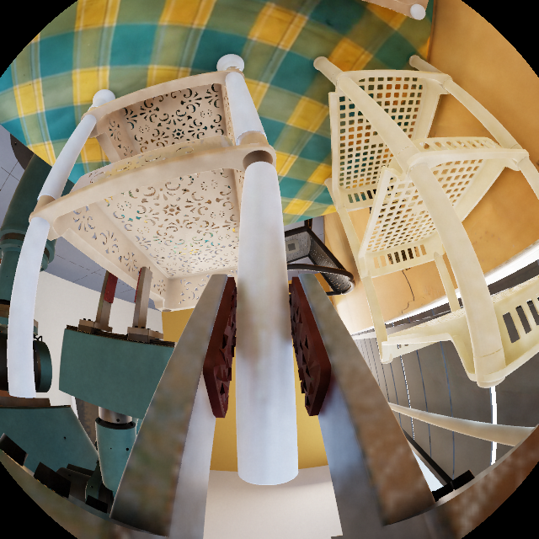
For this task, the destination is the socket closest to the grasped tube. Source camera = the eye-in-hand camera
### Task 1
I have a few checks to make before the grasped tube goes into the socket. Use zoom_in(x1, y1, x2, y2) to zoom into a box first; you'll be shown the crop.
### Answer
zoom_in(140, 80, 340, 280)
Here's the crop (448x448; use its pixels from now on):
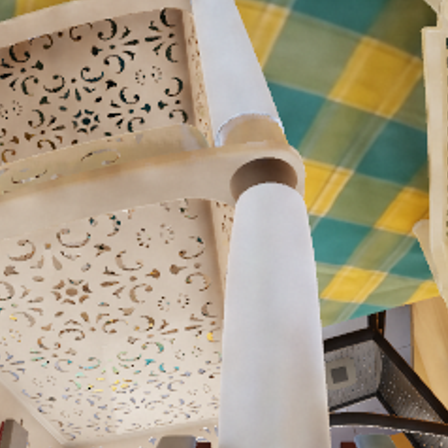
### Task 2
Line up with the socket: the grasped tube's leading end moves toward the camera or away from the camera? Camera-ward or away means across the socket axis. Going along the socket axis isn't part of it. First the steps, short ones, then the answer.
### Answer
Leading end at (270, 209), socket at (263, 183)
Gap along the axis ≈ 13.2 mm
Pushed straight in, it lands at (261, 171)
Its miss has a component of 12.2 px toward the camera
Scale that way ≈ 3.12 px/mm
Offset = 12.2 / 3.12 = 3.9 mm
Final answer: Away
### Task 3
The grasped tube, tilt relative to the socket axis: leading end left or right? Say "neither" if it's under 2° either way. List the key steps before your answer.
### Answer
Leading end at (270, 209)
50 mm back along its center line: (273, 415)
If it were straight, that would be at (320, 421)
The difference has a component of 43.4 px left
At about 6.17 px/mm, that's 43.4 / 6.17 = 7.0 mm
Its back end leans asin(7.0 / 50) = 8° that way, so its leading end points right
Final answer: Right
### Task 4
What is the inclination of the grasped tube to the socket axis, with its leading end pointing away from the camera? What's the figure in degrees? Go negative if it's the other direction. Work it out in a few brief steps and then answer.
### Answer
If it were straight, the grasped tube would be seen about 45° from end-on
It's seen about 39° from end-on
Its back end leans 45 - 39 = 6° toward the camera, so its leading end points away from the camera
Final answer: 6
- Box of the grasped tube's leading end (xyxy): [235, 181, 305, 234]
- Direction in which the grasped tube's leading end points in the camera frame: [-0.03, -0.89, 0.45]
